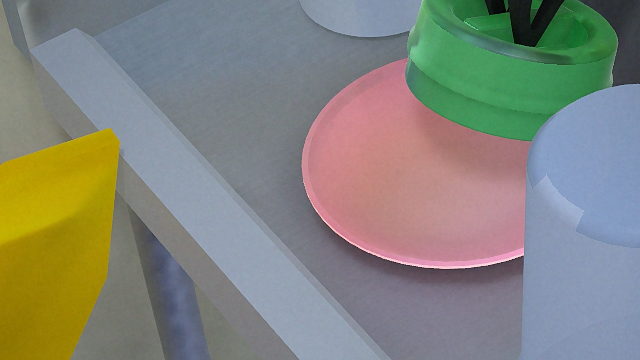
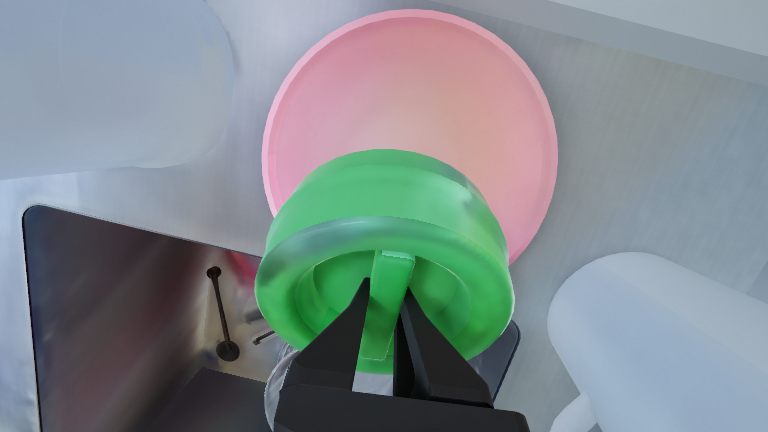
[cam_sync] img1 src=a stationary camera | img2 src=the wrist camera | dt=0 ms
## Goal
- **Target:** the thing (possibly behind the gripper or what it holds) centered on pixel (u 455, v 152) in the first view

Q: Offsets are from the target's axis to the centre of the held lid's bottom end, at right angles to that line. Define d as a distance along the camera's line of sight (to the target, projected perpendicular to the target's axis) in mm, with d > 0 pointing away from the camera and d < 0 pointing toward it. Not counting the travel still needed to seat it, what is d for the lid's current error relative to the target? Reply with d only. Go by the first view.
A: 18.2
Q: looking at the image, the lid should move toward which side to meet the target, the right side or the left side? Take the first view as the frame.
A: the left side
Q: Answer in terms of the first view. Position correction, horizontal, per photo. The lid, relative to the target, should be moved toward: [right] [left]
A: Left
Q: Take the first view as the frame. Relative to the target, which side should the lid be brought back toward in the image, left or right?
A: Left
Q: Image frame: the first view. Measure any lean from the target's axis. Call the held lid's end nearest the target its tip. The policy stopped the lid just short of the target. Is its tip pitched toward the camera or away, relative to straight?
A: Its tip is pitched toward the camera.
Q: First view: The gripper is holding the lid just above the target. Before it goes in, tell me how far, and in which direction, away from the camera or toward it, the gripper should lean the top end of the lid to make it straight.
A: 17 degrees, toward the camera
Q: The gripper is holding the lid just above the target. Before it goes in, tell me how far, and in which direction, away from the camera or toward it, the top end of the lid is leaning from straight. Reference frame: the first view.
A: 17 degrees, away from the camera
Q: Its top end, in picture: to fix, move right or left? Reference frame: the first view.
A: left
